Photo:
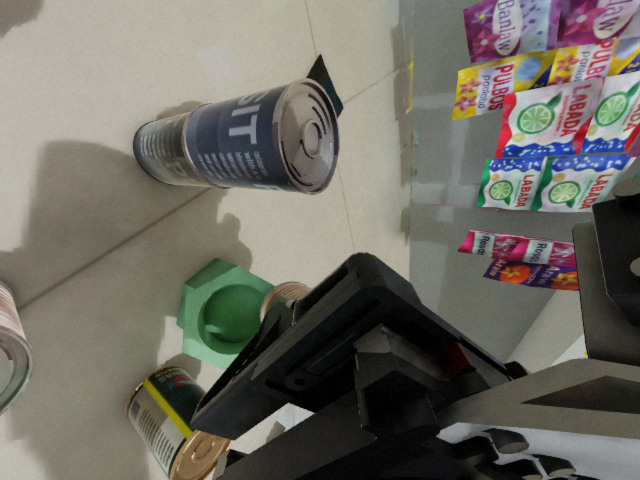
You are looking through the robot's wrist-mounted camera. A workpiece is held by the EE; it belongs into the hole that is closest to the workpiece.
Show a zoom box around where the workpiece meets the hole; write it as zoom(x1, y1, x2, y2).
zoom(180, 160, 440, 420)
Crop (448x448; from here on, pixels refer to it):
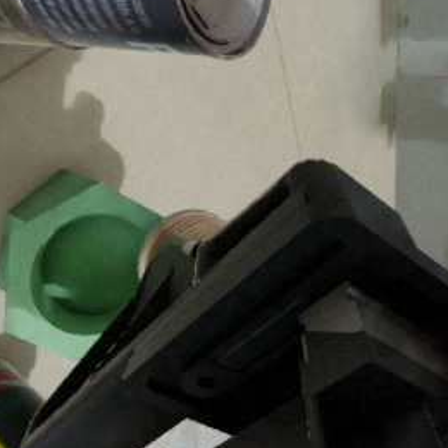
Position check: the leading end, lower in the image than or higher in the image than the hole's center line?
higher
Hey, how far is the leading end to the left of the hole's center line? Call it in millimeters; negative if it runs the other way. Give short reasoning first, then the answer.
Leading end at (189, 260), hole at (96, 273)
Gap along the axis ≈ 4.7 mm
Pushed straight in, it lands at (188, 258)
Its miss has a component of 91.7 px right
Scale that way ≈ 2.0 px/mm
Offset = 91.7 / 2.0 = 45.8 mm
Final answer: -45.8
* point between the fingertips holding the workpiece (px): (229, 260)
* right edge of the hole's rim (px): (156, 268)
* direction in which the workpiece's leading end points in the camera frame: [-0.41, 0.05, 0.91]
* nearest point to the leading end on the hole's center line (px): (95, 275)
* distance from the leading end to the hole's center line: 46.0 mm
